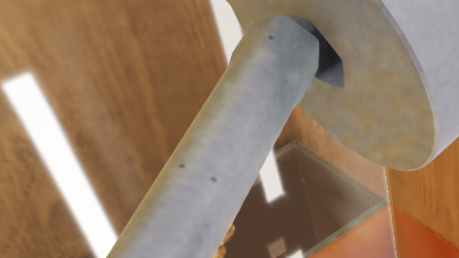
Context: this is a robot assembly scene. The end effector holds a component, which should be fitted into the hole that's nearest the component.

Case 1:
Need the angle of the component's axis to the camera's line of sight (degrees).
48.6

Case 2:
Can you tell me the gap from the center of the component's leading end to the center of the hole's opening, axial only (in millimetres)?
7.7

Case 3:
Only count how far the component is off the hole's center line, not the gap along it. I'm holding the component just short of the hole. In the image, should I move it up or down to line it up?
down

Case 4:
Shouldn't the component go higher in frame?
No

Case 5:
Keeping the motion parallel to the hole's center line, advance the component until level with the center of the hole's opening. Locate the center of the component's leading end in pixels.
[312, 23]

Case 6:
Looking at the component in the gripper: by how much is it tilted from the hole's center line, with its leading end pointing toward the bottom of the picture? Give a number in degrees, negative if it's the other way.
-15.8

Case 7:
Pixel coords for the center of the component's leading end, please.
[285, 45]

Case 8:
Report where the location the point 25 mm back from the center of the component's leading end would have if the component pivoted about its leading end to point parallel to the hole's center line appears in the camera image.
[192, 121]

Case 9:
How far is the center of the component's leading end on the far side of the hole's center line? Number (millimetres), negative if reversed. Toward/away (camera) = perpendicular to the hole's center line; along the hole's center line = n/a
-9.0

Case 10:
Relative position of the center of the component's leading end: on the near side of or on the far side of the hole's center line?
near side

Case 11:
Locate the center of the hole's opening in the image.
[313, 51]

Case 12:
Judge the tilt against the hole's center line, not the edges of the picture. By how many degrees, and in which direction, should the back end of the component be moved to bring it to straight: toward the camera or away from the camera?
23.2°, away from the camera

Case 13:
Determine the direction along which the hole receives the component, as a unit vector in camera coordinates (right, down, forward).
[0.75, -0.64, 0.16]

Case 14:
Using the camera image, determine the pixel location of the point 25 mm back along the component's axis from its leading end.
[233, 134]
